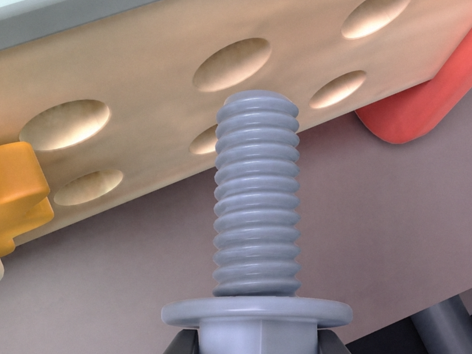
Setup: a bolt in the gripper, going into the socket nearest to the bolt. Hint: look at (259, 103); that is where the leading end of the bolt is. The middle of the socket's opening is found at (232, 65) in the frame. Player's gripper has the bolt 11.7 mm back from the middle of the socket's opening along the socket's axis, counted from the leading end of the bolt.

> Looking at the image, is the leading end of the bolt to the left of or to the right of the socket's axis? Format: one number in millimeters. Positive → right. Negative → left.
1.2

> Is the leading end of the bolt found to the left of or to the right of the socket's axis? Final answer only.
Right

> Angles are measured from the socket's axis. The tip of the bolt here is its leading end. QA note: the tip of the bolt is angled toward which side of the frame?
Right

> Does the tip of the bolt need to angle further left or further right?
Further left

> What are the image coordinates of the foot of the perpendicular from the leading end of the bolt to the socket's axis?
(257, 113)

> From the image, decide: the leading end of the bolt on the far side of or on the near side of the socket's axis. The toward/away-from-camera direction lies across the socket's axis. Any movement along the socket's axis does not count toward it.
Near side

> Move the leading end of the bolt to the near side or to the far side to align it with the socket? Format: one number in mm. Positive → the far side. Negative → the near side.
4.0

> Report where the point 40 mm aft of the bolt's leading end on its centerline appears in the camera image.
(259, 315)

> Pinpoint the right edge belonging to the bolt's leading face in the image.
(297, 100)

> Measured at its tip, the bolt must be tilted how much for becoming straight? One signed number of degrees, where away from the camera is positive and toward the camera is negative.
-6°

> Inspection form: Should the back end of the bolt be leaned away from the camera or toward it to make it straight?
The back end should be leaned 6° away from the camera.

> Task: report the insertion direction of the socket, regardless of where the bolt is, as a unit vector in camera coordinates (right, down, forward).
[-0.44, -0.86, 0.25]

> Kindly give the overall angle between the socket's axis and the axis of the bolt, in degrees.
26°

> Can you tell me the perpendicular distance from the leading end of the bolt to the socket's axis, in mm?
4.2 mm
